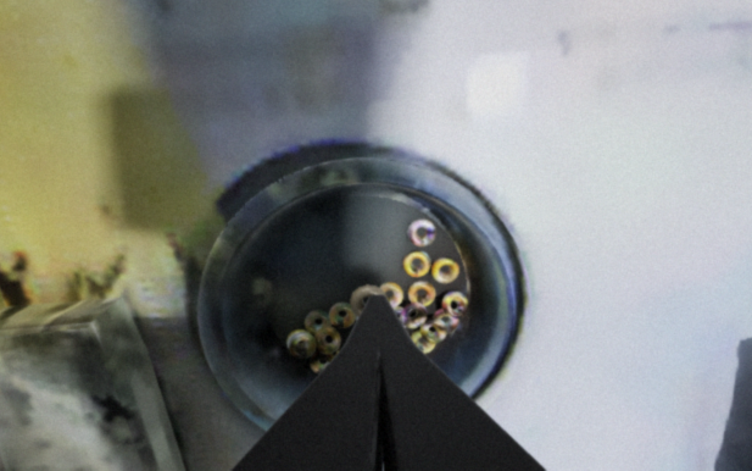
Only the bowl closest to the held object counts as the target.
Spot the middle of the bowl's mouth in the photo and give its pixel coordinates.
(366, 327)

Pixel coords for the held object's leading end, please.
(368, 299)

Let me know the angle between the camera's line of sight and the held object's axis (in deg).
29

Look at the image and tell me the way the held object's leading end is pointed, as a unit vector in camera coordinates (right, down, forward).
[-0.02, -0.32, 0.95]

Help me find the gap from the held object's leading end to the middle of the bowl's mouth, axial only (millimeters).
15

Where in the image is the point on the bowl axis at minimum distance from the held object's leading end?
(367, 352)

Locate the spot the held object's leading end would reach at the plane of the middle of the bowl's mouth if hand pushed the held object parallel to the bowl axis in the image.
(367, 279)

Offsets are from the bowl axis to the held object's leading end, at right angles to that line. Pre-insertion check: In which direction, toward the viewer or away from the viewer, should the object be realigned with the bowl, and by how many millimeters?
Away from the viewer, 18 mm

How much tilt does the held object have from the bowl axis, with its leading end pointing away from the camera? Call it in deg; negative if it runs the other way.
-2

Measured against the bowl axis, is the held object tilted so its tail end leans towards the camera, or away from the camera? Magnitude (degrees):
2° away
